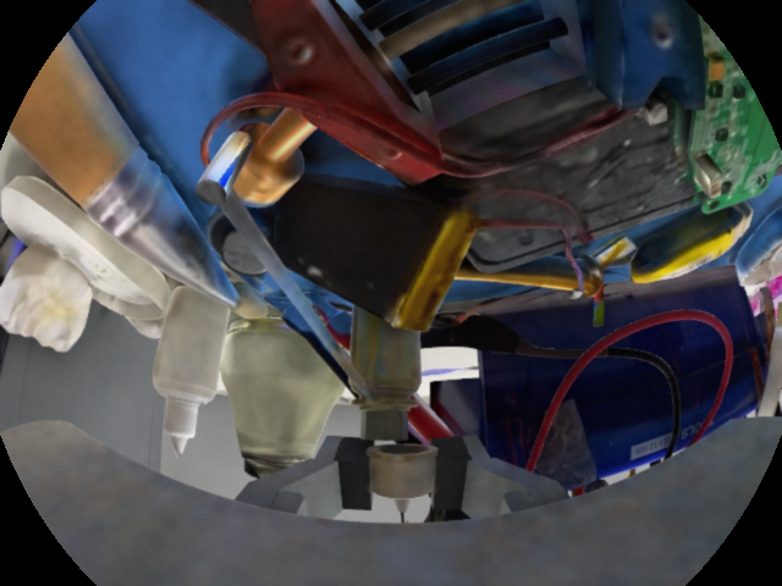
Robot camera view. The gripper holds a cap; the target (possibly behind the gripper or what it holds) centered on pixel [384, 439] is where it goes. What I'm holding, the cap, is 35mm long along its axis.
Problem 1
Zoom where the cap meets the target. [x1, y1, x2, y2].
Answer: [330, 410, 470, 550]
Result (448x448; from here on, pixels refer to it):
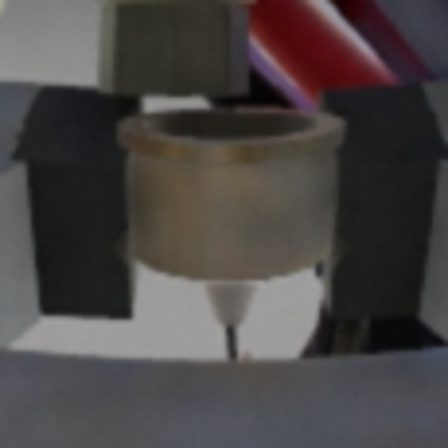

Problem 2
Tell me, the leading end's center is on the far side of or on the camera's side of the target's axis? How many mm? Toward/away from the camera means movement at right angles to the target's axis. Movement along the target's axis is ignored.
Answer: Unclear from this view: somewhere between 22.0 mm to the camera's side and 7.0 mm to the far side. I'd look again from closer, or from another side.

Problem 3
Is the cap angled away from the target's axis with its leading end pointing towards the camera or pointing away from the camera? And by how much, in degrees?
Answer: towards, 5°
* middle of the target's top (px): [173, 93]
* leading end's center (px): [230, 123]
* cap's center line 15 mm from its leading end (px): [230, 280]
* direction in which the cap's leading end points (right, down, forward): [0.00, -0.93, 0.37]
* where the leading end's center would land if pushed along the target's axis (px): [230, 95]
